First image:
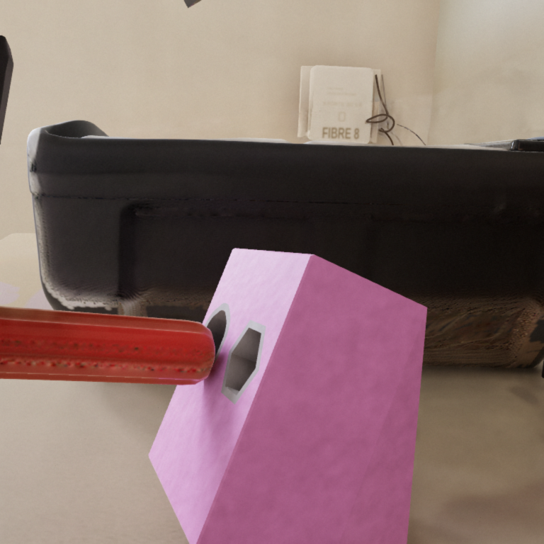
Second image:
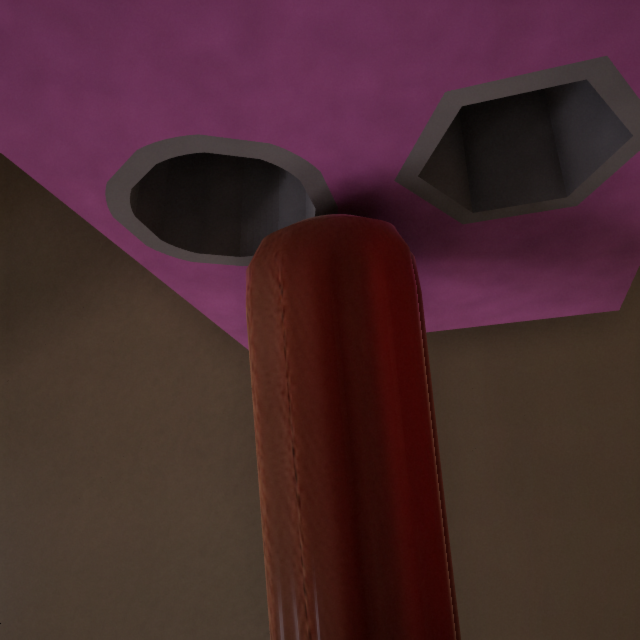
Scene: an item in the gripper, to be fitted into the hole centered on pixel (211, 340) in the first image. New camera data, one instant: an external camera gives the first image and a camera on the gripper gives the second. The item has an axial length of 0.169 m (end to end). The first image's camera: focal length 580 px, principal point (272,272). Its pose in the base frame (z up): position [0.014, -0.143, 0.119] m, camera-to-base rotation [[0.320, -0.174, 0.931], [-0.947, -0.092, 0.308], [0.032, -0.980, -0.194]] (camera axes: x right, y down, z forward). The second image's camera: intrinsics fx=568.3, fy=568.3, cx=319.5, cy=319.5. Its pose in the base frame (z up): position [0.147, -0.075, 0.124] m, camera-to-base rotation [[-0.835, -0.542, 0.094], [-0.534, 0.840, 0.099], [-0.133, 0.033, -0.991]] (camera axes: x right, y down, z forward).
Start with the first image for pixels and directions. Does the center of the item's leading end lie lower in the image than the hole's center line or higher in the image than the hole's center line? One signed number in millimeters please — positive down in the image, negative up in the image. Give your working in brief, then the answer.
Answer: Leading end at (212,354), hole at (211,340)
Gap along the axis ≈ 1.4 mm
Pushed straight in, it lands at (217,355)
Its miss has a component of 12.7 px down in the image
Scale that way ≈ 3.46 px/mm
Offset = 12.7 / 3.46 = 3.7 mm
Answer: +3.7

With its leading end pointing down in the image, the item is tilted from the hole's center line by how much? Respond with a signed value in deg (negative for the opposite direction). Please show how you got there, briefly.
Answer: Leading end at (212,354)
30 mm back along its center line: (103,348)
If it were straight, that would be at (111,317)
The difference has a component of 32.2 px down in the image
At about 3.86 px/mm, that's 32.2 / 3.86 = 8.3 mm
Its back end leans asin(8.3 / 30) = 16° that way, so its leading end points up in the image
Answer: -16

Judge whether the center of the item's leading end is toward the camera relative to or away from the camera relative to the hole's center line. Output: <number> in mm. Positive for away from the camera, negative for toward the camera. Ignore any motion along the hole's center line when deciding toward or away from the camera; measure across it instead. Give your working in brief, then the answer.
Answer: The first image: leading end at (212,354), hole at (211,340)
The second image: leading end at (326,221), hole at (224,212)
Let g be the gap along the axis, d the offset away from the first image's camera, and s the offset downward in the first image
s ≈ 3.7 mm
In the first image it looks -1.8 mm out along the axis: 0.95 g + 0.31 d = -1.8
In the second image it looks 10.6 mm across the axis (right is positive): -0.85 d + 0.53 s = 10.6
Solving: g = 1.4 mm, d = -10.2 mm
Answer: -10.2

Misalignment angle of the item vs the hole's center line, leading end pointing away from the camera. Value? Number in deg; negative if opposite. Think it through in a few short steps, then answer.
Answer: If it were straight, the item would be seen about 71° from end-on
It's seen about 73° from end-on
Its back end leans 73 - 71 = 2° away from the camera, so its leading end points toward the camera
Answer: -2
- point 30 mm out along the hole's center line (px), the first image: (116,304)
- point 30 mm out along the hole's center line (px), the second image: (205,509)
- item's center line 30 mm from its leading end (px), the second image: (355,516)
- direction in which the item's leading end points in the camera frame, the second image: [-0.09, -0.99, 0.12]
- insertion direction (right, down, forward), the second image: [-0.01, -0.92, 0.39]
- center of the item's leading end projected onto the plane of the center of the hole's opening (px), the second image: (326,210)

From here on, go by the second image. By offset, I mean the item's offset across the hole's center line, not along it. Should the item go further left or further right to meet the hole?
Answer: left
